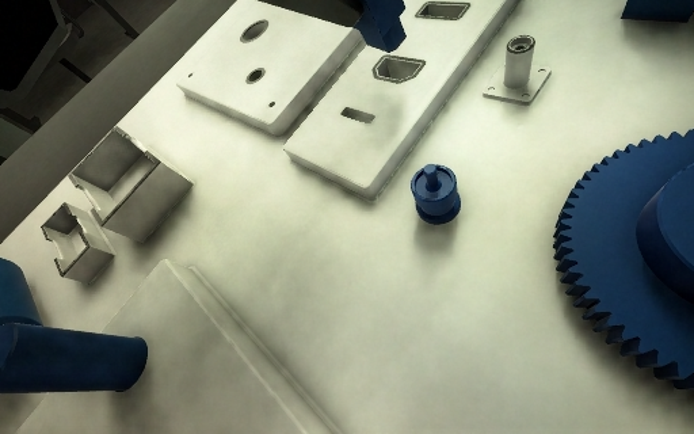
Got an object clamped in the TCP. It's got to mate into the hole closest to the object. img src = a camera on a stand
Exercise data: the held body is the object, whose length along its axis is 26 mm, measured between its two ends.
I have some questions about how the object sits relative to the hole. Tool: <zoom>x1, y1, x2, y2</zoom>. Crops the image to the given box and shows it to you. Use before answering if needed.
<zoom>300, 0, 440, 140</zoom>
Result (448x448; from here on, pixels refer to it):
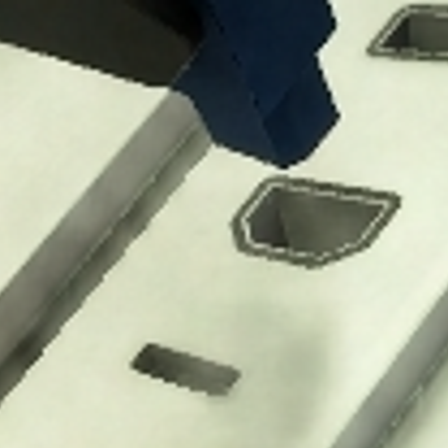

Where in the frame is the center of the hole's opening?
x=305, y=221

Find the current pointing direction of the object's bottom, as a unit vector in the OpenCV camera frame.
[0.47, 0.32, 0.82]

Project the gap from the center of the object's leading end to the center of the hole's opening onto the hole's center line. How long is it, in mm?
15.3 mm

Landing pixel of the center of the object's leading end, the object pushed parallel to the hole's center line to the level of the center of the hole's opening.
x=299, y=236

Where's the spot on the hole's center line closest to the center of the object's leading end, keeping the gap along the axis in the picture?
x=277, y=113

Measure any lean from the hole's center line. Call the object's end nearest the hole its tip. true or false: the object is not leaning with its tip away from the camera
false

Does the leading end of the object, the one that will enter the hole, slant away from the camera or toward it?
away

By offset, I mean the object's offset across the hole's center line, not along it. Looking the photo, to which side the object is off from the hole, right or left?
Left

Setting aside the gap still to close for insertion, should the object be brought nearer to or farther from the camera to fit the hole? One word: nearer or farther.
farther

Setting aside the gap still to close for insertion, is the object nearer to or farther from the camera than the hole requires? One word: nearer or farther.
nearer
